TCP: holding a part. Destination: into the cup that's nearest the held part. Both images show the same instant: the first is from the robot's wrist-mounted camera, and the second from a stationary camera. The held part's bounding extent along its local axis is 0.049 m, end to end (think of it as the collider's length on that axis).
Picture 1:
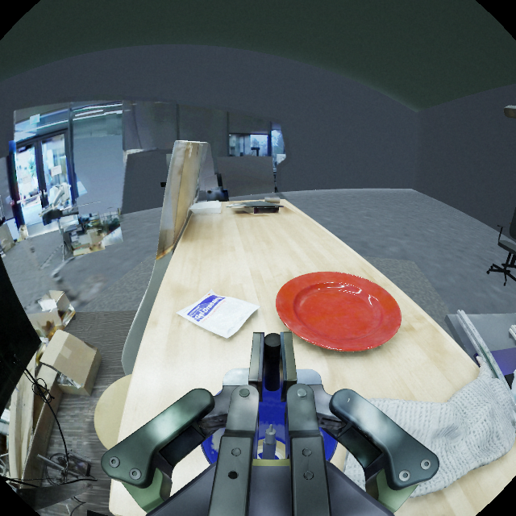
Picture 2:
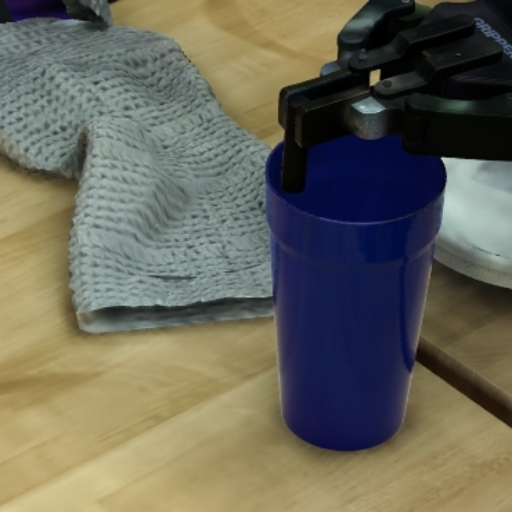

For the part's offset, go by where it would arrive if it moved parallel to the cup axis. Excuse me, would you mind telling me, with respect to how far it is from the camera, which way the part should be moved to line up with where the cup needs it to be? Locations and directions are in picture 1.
Nearer the camera

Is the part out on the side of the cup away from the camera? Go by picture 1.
Yes
